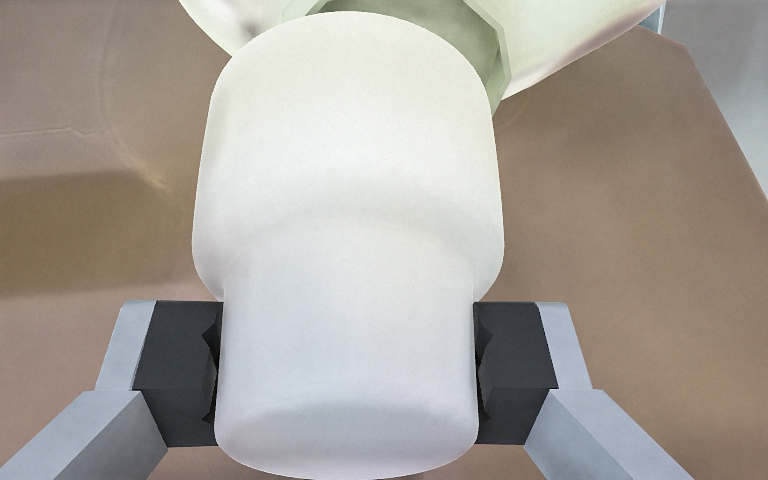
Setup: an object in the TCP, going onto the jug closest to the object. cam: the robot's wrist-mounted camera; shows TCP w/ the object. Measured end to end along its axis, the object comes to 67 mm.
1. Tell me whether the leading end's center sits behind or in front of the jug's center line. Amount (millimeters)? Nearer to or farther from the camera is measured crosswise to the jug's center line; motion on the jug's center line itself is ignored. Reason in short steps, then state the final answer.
Leading end at x=351, y=127, jug at x=393, y=85
Gap along the axis ≈ 10.0 mm
Pushed straight on, it lands at x=350, y=95
Its miss has a component of 7.8 px away from the viewer
Scale that way ≈ 3.55 px/mm
Offset = 7.8 / 3.55 = 2.2 mm
Answer: Behind, 2.2 mm
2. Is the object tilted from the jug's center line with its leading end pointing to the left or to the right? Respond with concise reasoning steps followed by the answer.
Leading end at x=351, y=127
50 mm back along its center line: x=348, y=343
If it were straight, that would be at x=359, y=343
The difference has a component of 10.7 px to the left
At about 6.09 px/mm, that's 10.7 / 6.09 = 1.8 mm
Its back end leans asin(1.8 / 50) = 2° that way, so its leading end points to the right
Answer: Right
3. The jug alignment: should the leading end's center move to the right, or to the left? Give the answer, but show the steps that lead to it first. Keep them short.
Leading end at x=351, y=127, jug at x=393, y=85
Gap along the axis ≈ 10.0 mm
Pushed straight on, it lands at x=350, y=95
Its miss has a component of 43.7 px to the left
Scale that way ≈ 4.57 px/mm
Offset = 43.7 / 4.57 = 9.6 mm
Answer: Right
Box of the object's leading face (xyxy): [212, 7, 489, 212]
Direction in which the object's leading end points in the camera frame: [-0.02, -0.81, 0.59]
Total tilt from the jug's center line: 2°
